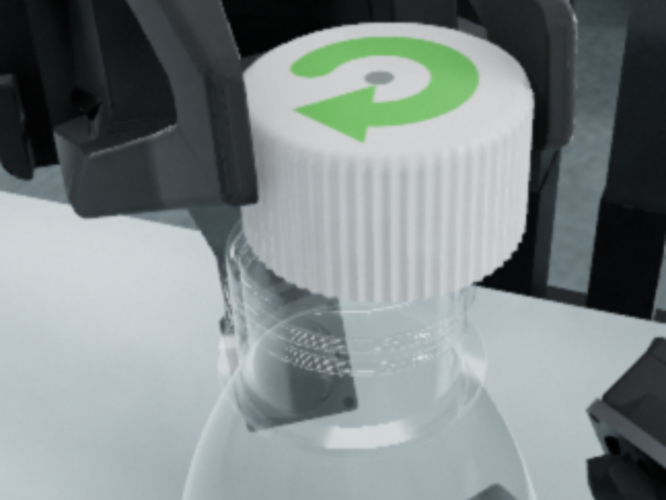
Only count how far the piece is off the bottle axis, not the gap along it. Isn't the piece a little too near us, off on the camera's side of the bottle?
No
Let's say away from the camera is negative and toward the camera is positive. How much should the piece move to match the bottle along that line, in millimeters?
+2.1 mm
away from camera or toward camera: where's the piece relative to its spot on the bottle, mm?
away from camera, 2.1 mm
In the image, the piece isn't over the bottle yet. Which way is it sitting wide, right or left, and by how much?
Right, 4.1 mm
